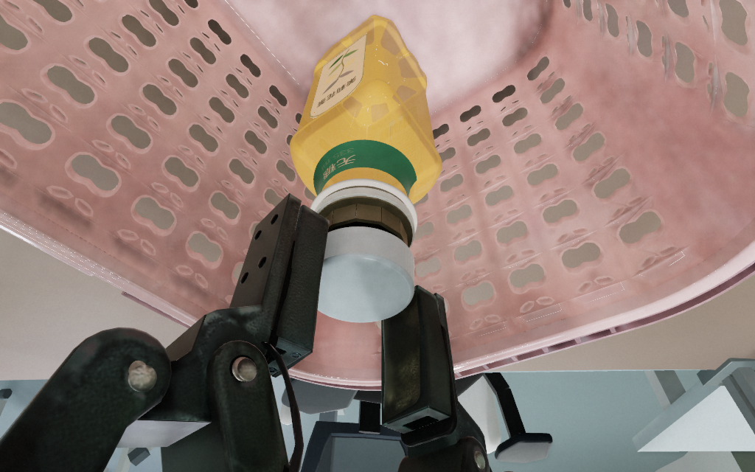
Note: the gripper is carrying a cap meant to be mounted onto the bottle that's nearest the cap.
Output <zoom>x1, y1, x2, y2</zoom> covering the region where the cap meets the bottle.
<zoom>280, 160, 450, 330</zoom>
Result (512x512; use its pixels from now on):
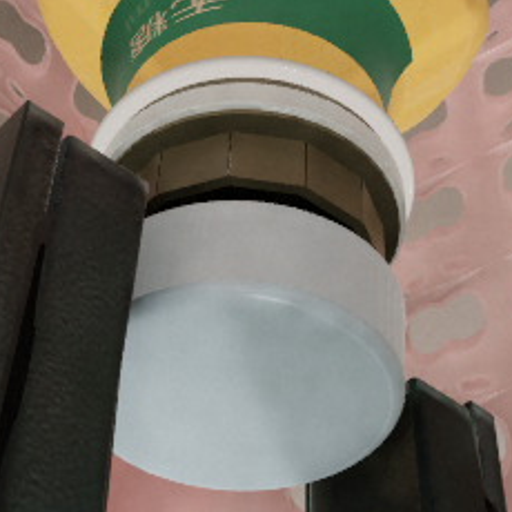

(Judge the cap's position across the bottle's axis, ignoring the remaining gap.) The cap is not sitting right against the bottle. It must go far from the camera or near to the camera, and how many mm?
Near to the camera, by 3 mm.

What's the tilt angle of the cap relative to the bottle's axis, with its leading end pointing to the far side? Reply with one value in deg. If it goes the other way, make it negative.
0
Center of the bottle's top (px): [245, 279]
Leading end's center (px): [242, 315]
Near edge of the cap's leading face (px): [248, 198]
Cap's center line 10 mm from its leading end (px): [238, 383]
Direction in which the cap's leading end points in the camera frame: [0.01, -0.71, 0.70]
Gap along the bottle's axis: 3 mm
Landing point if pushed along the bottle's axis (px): [243, 296]
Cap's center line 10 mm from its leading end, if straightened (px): [238, 382]
